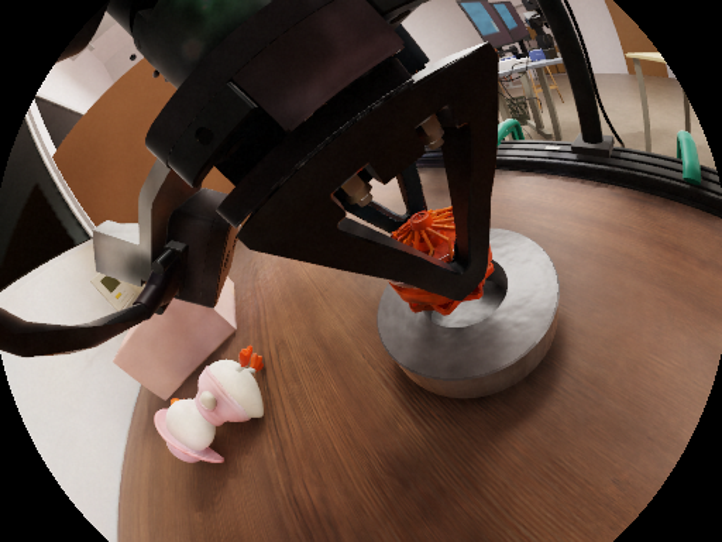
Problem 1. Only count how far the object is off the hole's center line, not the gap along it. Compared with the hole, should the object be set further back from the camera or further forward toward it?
Further back

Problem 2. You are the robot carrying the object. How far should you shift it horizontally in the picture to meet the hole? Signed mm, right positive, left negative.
+6.3 mm

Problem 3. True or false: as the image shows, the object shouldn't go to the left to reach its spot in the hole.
True

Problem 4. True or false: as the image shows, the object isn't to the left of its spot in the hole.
False
